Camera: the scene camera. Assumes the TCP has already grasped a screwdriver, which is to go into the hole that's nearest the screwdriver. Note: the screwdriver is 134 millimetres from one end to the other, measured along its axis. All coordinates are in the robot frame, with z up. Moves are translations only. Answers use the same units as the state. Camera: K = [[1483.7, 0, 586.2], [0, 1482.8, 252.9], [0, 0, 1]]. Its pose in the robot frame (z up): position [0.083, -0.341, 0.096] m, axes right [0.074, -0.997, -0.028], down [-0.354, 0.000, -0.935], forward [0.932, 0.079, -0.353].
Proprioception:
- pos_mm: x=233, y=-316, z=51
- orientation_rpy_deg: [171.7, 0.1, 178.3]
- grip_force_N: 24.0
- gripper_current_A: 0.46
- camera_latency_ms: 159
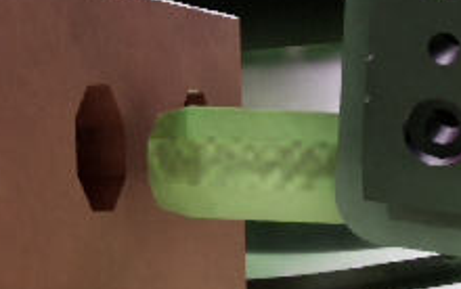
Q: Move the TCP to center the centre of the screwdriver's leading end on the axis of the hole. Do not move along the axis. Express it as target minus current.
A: x=-9, y=0, z=4
